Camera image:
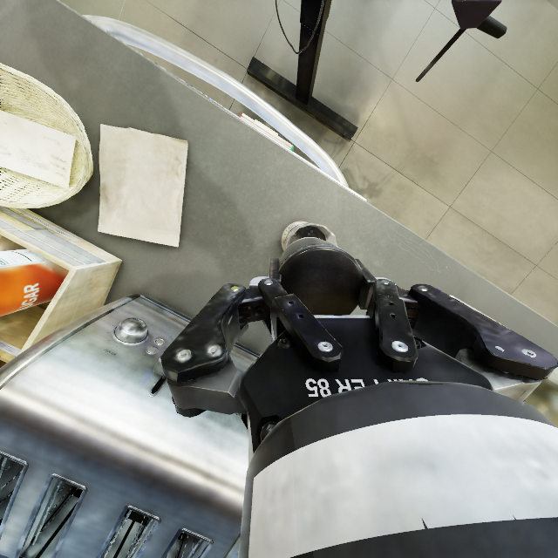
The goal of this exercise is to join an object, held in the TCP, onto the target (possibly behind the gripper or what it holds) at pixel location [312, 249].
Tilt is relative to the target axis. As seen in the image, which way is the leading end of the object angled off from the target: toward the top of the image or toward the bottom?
top

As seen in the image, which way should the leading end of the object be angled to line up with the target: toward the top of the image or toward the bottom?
bottom

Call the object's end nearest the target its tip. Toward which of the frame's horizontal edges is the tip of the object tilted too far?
Toward the top edge

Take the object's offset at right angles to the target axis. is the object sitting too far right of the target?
no

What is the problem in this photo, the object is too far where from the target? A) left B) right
A

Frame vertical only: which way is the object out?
Toward the bottom

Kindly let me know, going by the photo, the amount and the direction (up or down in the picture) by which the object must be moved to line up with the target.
Up, 12 mm

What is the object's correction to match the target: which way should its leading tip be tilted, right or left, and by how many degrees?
Right, 2 degrees

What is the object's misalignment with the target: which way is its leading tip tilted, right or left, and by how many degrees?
Left, 2 degrees
